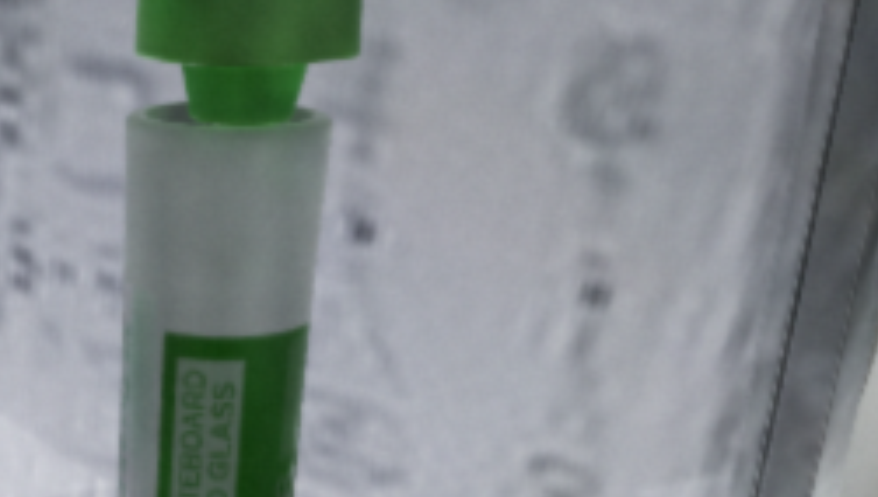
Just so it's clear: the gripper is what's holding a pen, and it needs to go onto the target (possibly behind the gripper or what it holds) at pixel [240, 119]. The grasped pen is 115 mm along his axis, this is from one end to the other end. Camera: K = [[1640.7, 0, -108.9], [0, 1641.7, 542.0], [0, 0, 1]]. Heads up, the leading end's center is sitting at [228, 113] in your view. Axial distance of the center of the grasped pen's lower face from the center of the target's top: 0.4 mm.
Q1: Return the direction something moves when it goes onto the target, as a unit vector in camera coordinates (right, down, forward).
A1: [-0.02, -0.92, -0.39]
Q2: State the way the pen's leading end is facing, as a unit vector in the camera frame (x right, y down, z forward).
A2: [-0.02, -0.92, -0.39]
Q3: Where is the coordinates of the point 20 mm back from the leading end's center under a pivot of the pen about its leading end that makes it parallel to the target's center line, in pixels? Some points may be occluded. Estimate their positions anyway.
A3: [215, 329]
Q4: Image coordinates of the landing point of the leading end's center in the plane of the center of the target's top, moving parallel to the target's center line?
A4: [228, 107]
